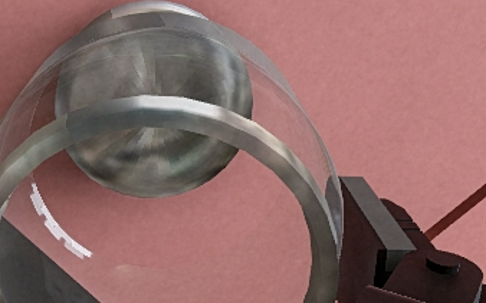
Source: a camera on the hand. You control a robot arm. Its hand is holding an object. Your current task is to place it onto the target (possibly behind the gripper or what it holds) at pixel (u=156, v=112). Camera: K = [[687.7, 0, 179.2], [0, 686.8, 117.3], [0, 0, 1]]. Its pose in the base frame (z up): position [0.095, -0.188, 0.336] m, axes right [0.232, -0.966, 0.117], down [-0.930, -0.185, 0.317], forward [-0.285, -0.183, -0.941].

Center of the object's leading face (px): (159, 154)
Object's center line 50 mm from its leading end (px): (154, 248)
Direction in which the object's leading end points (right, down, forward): [-0.01, -0.32, 0.95]
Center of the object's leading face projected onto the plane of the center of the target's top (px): (144, 92)
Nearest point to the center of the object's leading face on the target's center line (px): (174, 179)
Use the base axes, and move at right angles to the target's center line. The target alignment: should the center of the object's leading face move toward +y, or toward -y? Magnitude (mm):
-y, 5.6 mm
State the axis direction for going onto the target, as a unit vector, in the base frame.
[0.00, 0.00, -1.00]
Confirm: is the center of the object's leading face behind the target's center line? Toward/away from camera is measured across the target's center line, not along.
No
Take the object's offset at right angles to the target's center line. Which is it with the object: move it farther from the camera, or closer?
Move it farther from the camera, 8.1 mm.
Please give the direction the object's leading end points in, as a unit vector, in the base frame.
[0.02, -0.11, -0.99]
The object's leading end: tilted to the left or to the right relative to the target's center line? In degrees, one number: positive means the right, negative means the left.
6
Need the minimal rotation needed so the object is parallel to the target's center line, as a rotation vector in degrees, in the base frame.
[6, 1, 0]
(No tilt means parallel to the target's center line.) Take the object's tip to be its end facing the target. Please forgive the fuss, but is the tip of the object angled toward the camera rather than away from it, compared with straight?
No
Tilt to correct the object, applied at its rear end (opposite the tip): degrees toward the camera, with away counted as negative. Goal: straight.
-2°
